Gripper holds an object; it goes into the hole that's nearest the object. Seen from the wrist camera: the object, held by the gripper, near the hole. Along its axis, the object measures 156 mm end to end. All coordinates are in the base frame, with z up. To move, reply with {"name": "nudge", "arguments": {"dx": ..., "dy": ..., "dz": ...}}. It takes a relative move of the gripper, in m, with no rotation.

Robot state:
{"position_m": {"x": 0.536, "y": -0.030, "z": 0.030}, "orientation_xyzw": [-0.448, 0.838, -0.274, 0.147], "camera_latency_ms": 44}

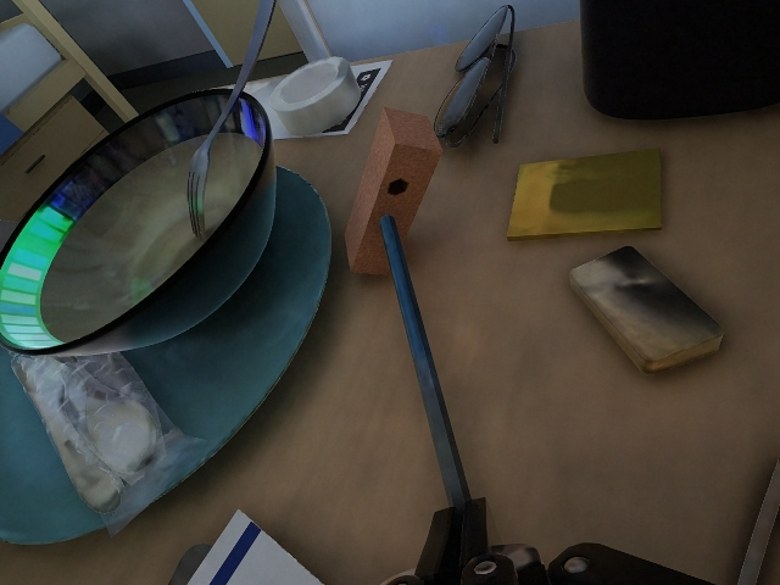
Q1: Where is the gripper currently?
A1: {"x": 0.536, "y": -0.030, "z": 0.030}
